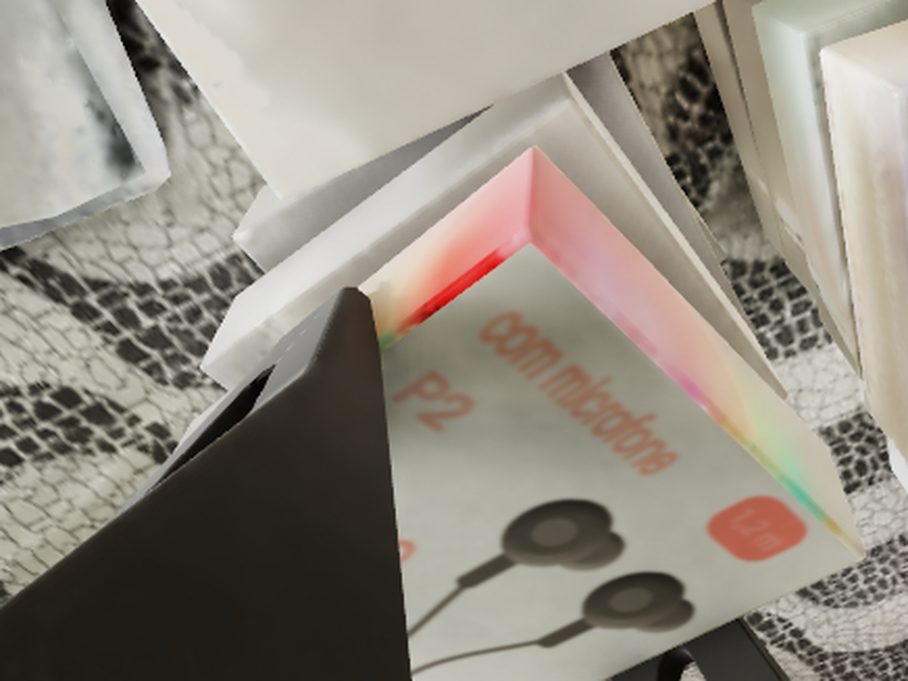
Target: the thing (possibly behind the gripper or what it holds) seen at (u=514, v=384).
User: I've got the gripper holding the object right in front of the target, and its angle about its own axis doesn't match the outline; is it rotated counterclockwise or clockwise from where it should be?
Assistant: It's rotated 6° counterclockwise from where it should be.
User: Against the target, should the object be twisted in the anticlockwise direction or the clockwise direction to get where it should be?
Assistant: clockwise
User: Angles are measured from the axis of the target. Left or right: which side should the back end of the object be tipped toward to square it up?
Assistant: Right
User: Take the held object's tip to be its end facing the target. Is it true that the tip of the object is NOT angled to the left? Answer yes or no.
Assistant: yes
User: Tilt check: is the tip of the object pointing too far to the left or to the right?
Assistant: right
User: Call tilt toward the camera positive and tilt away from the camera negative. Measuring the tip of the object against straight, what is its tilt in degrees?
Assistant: +5°
